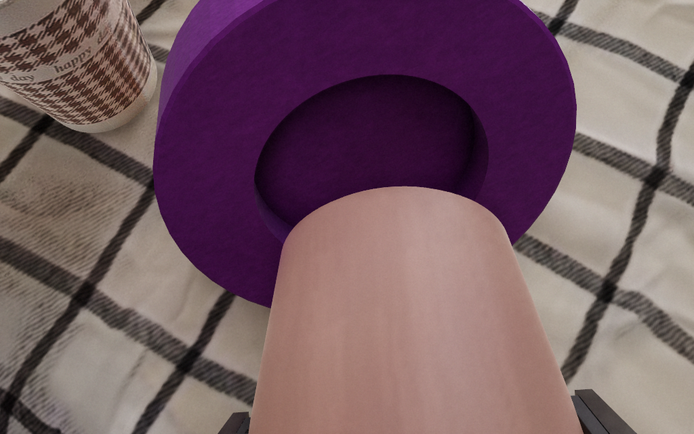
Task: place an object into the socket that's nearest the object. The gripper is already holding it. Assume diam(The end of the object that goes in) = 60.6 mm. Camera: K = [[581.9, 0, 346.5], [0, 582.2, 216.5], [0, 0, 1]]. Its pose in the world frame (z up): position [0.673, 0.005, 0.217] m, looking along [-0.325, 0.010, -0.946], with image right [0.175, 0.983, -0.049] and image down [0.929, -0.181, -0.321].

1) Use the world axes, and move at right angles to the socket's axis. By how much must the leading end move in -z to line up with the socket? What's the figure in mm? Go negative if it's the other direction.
-12.4
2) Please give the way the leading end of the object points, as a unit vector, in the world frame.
[-0.93, 0.12, -0.34]
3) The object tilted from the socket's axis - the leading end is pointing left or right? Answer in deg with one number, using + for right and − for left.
+10.9
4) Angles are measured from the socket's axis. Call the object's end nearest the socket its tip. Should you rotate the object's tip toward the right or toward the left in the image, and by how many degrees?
Toward the left, 10.9°
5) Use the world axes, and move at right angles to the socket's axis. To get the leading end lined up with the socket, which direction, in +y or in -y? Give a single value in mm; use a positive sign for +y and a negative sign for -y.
-0.8
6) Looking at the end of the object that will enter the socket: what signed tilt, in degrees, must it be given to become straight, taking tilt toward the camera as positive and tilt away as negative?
-6.2°
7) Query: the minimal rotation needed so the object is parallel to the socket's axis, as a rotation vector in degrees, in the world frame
[-4, -8, 9]
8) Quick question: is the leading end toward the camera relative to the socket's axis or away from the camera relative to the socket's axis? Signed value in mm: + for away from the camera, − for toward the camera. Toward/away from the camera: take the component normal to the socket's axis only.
+14.0
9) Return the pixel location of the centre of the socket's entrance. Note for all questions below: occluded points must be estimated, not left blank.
(374, 182)
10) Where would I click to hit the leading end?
(393, 256)
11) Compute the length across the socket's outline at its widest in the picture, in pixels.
240 px
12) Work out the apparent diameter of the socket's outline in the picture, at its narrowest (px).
183 px
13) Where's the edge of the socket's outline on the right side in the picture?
(488, 143)
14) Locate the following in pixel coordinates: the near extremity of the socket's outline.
(340, 82)
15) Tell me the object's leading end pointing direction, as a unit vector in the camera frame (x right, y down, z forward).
[-0.03, -0.78, 0.63]
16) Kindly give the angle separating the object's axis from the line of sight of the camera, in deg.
55.1 deg
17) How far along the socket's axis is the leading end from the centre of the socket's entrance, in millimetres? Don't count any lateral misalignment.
14.3 mm
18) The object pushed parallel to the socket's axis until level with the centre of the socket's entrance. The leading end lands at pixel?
(381, 219)
